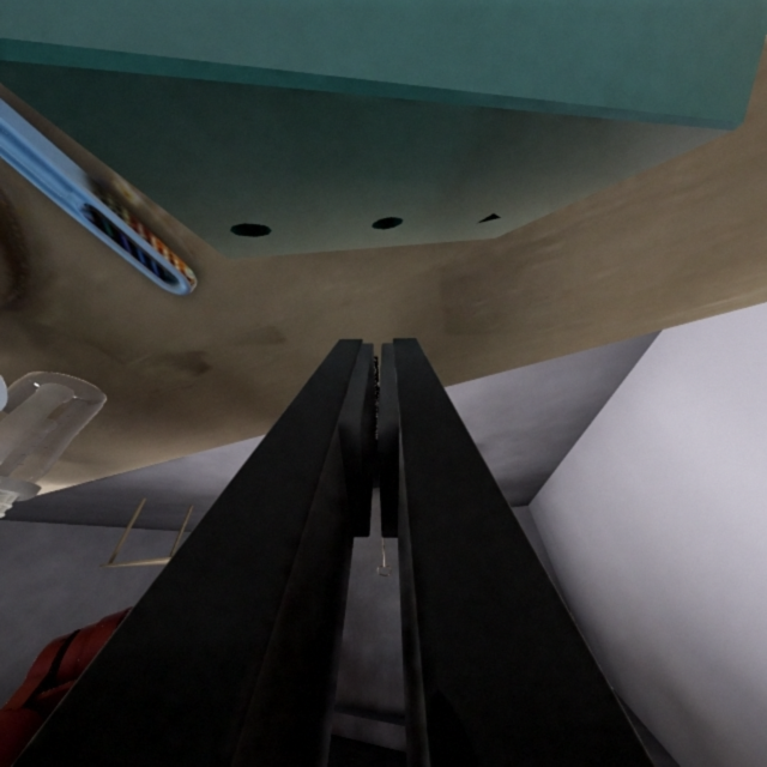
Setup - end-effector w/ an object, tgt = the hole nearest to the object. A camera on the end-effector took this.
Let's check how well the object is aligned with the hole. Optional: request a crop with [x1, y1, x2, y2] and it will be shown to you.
[150, 160, 470, 480]
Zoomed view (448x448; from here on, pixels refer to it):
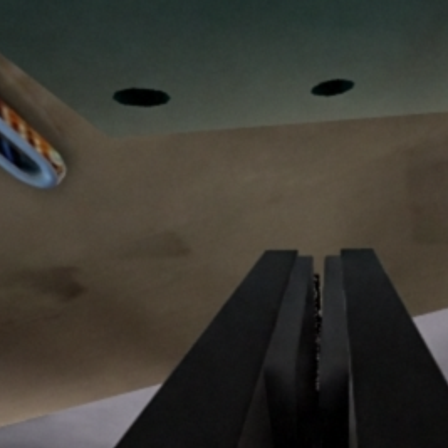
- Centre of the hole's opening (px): [332, 88]
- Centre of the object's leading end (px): [316, 273]
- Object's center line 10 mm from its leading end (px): [318, 316]
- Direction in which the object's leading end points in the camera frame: [-0.02, -0.85, -0.53]
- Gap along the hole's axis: 30 mm
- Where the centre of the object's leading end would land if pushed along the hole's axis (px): [288, 95]
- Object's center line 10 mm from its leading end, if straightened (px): [324, 321]
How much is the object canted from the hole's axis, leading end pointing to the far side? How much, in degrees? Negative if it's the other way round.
-14
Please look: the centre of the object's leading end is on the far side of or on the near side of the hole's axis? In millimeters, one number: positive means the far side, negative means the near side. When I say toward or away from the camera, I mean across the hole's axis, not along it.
0
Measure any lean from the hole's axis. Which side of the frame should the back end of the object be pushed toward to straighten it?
Right
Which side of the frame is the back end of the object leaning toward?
Left
